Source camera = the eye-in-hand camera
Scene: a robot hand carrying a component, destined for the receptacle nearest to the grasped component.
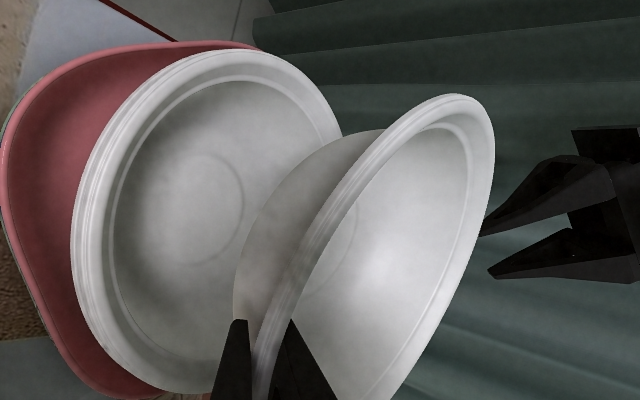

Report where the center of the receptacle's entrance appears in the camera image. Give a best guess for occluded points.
(263, 225)
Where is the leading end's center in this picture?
(314, 242)
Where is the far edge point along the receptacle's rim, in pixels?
(340, 245)
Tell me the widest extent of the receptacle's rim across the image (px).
325 px
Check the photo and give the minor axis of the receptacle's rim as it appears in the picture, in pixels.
234 px
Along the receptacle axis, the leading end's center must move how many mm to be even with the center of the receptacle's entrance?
18 mm
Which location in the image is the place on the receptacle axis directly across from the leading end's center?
(297, 233)
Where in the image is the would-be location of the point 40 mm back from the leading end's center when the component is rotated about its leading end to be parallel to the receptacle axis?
(404, 265)
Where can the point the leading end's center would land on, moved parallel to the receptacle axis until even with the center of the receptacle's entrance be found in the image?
(281, 233)
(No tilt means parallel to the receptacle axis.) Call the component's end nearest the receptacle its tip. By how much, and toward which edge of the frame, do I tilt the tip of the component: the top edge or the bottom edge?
13° toward the bottom edge
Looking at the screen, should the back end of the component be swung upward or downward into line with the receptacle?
upward
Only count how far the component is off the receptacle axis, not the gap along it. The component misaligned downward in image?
Yes
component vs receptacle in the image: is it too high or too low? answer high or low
low
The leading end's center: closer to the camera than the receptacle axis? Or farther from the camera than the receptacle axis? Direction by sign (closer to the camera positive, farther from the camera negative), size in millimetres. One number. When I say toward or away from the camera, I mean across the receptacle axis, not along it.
-12
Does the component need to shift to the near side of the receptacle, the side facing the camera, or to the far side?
near
